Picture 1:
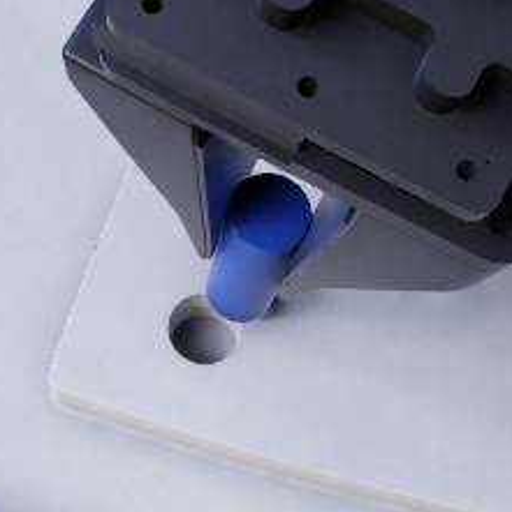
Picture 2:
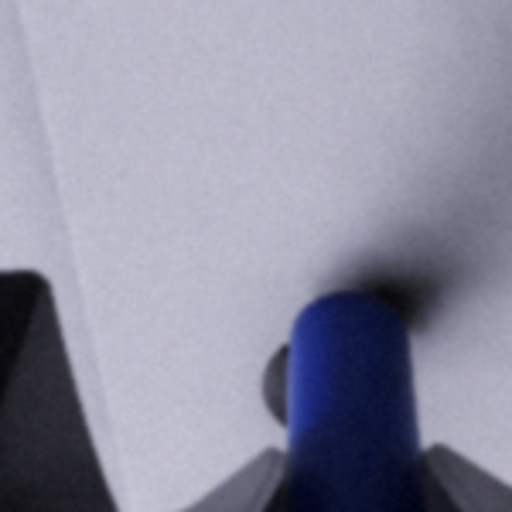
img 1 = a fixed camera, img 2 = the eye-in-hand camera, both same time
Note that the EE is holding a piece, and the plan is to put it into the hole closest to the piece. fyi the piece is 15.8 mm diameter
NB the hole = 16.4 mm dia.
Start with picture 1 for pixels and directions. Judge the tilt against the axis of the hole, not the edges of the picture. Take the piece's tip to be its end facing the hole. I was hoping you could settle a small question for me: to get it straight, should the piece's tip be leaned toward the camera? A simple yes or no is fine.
Yes

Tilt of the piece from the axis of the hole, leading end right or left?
left

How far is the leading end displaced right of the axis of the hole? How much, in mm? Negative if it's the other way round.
7.2

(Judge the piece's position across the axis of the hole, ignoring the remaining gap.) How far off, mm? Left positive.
-7.2 mm

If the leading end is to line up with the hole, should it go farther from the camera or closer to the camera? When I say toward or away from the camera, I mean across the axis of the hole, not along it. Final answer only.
closer

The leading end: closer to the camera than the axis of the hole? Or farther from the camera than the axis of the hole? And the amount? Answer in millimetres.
farther, 8.9 mm
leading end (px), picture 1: x=239, y=289
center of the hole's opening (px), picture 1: x=204, y=328
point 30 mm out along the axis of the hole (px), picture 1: x=207, y=276
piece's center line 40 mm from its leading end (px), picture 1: x=263, y=228
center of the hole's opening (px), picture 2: x=324, y=389
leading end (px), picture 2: x=349, y=339
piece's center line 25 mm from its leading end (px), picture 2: x=355, y=478
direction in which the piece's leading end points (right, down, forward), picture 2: [0.00, -0.33, 0.94]
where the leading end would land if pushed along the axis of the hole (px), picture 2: x=351, y=321
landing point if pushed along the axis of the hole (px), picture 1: x=238, y=295

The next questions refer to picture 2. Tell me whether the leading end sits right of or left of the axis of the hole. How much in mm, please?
right, 2.5 mm

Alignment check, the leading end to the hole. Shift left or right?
left

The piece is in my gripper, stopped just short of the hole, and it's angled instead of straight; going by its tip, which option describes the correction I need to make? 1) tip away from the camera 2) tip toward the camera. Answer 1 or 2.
1

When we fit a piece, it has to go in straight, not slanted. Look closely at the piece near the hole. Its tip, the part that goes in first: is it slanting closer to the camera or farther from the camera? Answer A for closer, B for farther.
A
